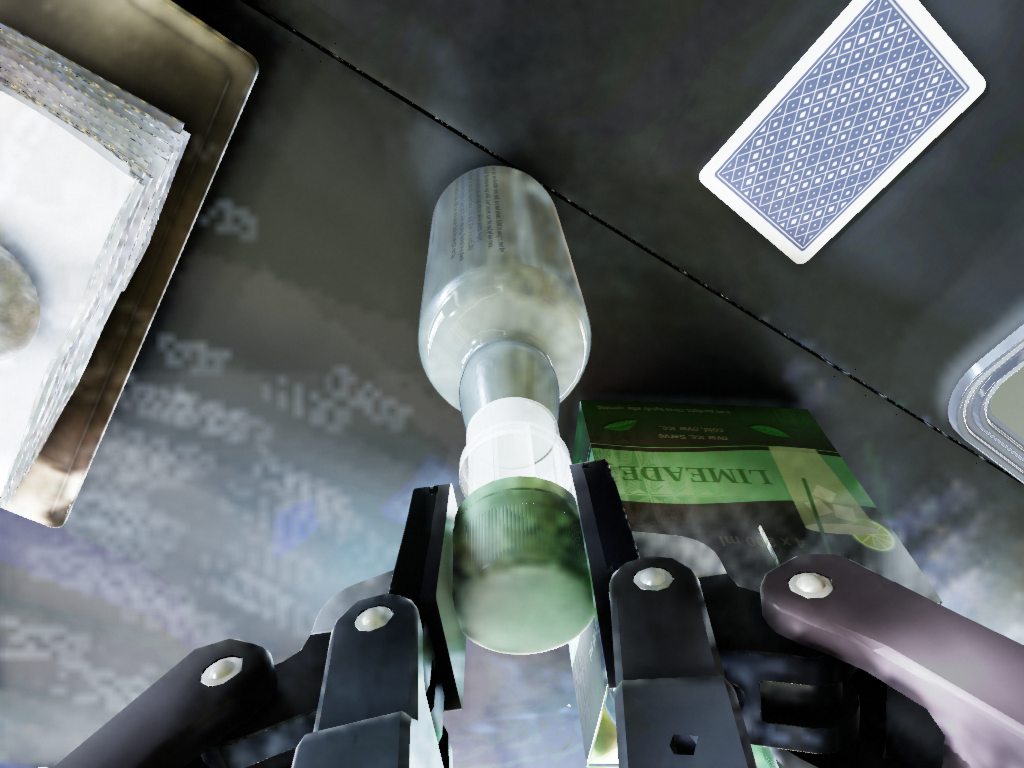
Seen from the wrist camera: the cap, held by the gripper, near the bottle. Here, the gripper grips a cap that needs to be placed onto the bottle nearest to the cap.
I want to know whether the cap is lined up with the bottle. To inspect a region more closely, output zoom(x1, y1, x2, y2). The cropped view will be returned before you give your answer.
zoom(420, 390, 670, 640)
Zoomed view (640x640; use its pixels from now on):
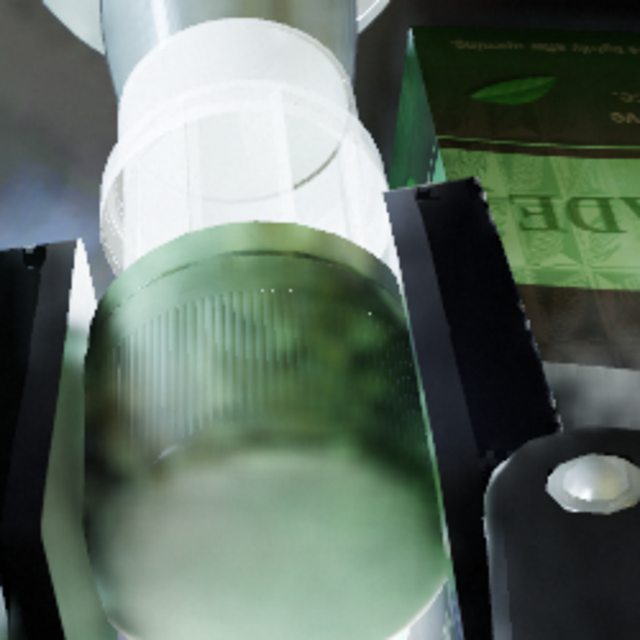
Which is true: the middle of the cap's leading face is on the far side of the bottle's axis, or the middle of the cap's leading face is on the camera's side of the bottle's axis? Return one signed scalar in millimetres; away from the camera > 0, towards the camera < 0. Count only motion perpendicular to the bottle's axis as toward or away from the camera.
-1.8
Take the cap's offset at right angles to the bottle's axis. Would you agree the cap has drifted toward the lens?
Yes
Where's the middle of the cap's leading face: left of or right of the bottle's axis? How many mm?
left, 0.2 mm
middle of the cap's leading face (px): [253, 346]
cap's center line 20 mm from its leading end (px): [269, 565]
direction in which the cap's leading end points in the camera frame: [-0.04, -0.54, 0.84]
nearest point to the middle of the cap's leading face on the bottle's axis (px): [258, 362]
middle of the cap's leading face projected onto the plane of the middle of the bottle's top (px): [249, 299]
